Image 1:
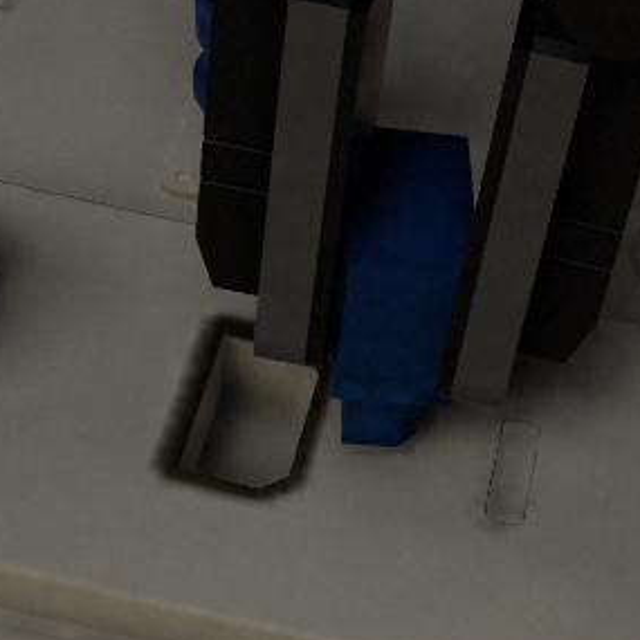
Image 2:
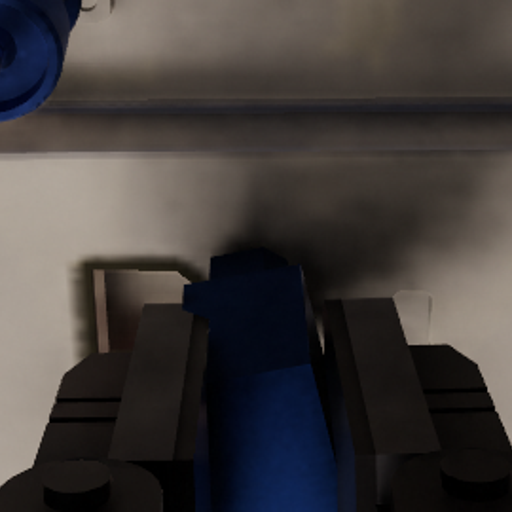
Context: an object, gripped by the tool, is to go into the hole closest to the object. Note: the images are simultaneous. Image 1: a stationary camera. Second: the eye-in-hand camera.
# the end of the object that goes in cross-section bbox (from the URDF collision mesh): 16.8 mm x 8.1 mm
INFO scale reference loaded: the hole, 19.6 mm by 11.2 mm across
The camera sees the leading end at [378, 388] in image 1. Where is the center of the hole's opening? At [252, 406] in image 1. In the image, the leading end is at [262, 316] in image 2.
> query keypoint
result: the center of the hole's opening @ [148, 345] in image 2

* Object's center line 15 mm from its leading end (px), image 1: [396, 284]
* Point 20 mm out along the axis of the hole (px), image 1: [259, 276]
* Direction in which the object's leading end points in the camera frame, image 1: [-0.17, 0.65, 0.74]
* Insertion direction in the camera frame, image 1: [-0.15, 0.58, 0.80]
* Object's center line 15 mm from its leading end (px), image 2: [266, 401]
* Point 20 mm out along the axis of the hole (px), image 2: [137, 479]
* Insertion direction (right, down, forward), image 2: [0.01, -0.42, 0.91]
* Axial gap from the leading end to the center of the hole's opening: 1.5 mm
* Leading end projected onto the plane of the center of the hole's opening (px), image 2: [262, 308]
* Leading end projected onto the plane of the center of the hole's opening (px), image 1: [376, 397]
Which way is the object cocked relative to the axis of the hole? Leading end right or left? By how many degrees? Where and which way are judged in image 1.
1° left
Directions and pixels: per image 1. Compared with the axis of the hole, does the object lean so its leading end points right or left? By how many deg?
1° left
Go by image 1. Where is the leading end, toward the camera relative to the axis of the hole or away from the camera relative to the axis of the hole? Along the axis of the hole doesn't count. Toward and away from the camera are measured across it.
Away
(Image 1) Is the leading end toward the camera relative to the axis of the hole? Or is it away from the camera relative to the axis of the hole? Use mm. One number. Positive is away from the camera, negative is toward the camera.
3.1
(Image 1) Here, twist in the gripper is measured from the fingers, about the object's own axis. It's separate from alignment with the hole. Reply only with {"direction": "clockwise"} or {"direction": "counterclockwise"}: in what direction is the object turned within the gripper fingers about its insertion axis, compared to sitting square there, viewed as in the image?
{"direction": "counterclockwise"}
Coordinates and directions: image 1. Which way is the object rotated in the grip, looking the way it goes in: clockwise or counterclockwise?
counterclockwise
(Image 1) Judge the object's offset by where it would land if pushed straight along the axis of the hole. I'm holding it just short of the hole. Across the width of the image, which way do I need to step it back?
To the left.
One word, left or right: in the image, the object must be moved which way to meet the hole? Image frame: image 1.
left
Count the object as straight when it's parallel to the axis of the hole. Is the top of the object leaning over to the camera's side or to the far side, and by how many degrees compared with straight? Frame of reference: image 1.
To the far side, 5 degrees.
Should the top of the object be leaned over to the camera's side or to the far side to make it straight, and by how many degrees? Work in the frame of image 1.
To the camera's side, 5 degrees.
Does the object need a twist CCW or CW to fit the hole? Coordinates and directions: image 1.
It needs a 12° twist CW.
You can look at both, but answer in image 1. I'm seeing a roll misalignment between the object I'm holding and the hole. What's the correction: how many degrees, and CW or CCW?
12° CW
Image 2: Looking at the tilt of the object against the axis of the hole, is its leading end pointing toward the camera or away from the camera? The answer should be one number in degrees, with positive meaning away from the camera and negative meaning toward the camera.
5
